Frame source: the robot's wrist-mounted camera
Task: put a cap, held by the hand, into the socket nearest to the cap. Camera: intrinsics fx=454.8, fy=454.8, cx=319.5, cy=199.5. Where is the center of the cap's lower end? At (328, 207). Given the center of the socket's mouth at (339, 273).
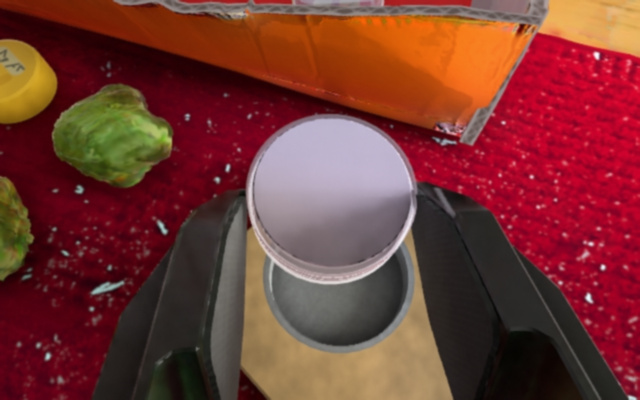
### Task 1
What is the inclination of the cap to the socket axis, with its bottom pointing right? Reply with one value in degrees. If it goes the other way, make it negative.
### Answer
-1
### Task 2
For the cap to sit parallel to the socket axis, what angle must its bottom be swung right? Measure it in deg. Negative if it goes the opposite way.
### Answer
+1
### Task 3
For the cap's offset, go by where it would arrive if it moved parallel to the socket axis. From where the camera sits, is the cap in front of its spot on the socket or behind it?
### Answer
behind
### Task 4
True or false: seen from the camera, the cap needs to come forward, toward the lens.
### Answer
True
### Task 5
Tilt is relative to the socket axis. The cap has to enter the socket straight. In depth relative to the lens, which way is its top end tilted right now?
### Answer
Toward the lens
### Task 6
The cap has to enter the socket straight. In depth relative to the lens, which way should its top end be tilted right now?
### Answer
Away from the lens
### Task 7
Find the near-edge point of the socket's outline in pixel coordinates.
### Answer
(326, 344)
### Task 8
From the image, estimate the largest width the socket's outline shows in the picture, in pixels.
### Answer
140
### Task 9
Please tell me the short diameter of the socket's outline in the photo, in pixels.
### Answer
135
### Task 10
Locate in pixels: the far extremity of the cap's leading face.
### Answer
(342, 139)
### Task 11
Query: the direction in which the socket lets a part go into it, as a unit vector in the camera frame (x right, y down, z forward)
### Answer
[-0.03, 0.39, 0.92]
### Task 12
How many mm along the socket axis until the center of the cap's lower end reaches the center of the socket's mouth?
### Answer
Can't tell exactly when looking along the axis: roughly 16 to 30 mm. A look from the side would help.
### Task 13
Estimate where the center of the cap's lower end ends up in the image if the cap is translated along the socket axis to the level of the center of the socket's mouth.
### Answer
(324, 242)
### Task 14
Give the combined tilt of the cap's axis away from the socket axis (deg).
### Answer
3
